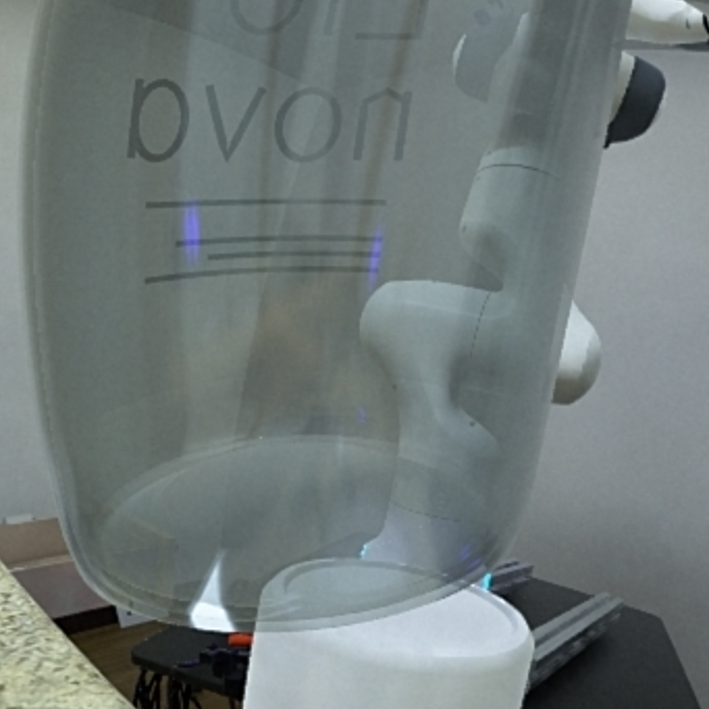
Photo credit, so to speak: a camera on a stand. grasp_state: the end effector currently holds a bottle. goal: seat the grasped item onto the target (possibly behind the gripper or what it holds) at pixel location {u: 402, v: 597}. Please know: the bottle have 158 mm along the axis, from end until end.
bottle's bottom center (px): (295, 511)
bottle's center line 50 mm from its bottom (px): (319, 92)
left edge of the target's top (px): (267, 577)
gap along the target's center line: 7.4 mm
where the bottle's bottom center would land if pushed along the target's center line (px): (287, 567)
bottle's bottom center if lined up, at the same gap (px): (415, 539)
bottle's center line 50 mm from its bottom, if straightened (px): (388, 130)
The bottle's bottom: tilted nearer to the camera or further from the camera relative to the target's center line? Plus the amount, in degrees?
further, 13°
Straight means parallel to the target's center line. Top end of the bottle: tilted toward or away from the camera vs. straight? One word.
toward
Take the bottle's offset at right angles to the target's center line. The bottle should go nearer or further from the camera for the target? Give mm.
Nearer, 4.8 mm.
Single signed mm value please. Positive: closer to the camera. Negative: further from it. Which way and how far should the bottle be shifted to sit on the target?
4.8
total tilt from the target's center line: 16°
